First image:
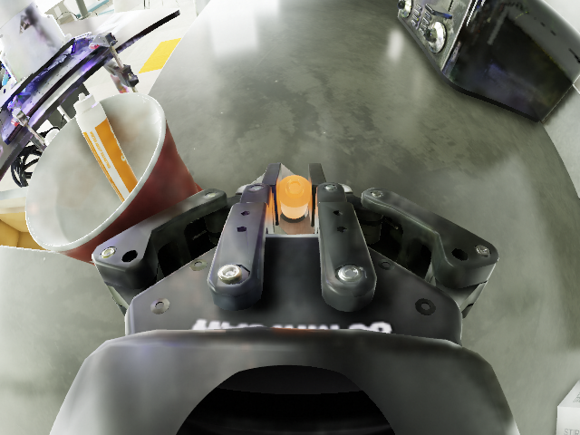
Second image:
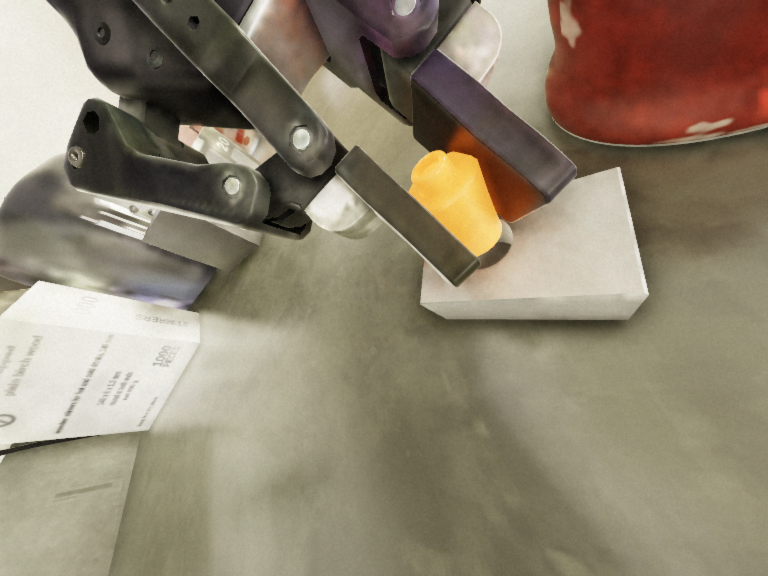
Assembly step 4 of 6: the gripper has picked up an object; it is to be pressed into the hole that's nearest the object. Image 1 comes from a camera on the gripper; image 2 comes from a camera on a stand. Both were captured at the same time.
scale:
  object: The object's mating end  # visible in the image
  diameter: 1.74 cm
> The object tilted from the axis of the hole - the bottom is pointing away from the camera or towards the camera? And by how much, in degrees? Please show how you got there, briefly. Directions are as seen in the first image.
Bottom at (293, 206)
20 mm back along its center line: (294, 192)
If it were straight, that would be at (295, 189)
The difference has a component of 3.3 px towards the camera
At about 1.63 px/mm, that's 3.3 / 1.63 = 2.0 mm
Its back end leans asin(2.0 / 20) = 6° that way, so its bottom points away from the camera
=> 6 degrees away
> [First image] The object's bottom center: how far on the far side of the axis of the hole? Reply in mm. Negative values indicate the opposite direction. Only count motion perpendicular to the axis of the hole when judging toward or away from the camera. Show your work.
The first image: bottom at (293, 206), hole at (293, 209)
The second image: bottom at (474, 235), hole at (479, 242)
Let g be the gap along the axis, d the offset away from the first image's camera, and s the offset to the right in the first image
s ≈ 0.2 mm
In the first image it looks 1.9 mm out along the axis: 0.44 g + 0.9 d = 1.9
In the second image it looks 2.8 mm out along the axis: 0.55 g - 0.8 d - 0.22 s = 2.8
Solving: g = 4.8 mm, d = -0.2 mm
=> -0.2
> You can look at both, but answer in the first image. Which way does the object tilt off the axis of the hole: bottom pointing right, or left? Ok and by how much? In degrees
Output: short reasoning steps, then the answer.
Bottom at (293, 206)
20 mm back along its center line: (294, 192)
If it were straight, that would be at (295, 189)
The difference has a component of 0.3 px left
At about 1.89 px/mm, that's 0.3 / 1.89 = 0.2 mm
Its back end leans asin(0.2 / 20) = 1° that way, so its bottom points right
=> 1 degree right
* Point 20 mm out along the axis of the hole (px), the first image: (294, 193)
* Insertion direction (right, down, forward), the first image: [-0.02, 0.41, 0.91]
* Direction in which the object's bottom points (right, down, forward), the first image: [-0.01, 0.32, 0.95]
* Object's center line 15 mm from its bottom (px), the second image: (452, 204)
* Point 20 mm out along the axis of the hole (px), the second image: (456, 206)
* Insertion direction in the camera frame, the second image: [0.61, 0.32, 0.73]
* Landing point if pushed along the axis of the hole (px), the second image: (478, 242)
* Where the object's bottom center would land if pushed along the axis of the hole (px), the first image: (293, 209)
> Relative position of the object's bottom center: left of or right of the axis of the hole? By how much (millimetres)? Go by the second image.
0.2 mm left
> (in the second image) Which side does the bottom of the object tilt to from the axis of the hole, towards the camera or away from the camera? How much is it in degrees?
6 degrees towards
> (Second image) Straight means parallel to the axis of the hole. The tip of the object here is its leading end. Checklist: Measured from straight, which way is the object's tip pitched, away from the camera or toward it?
The tip is pitched 6° toward the camera.
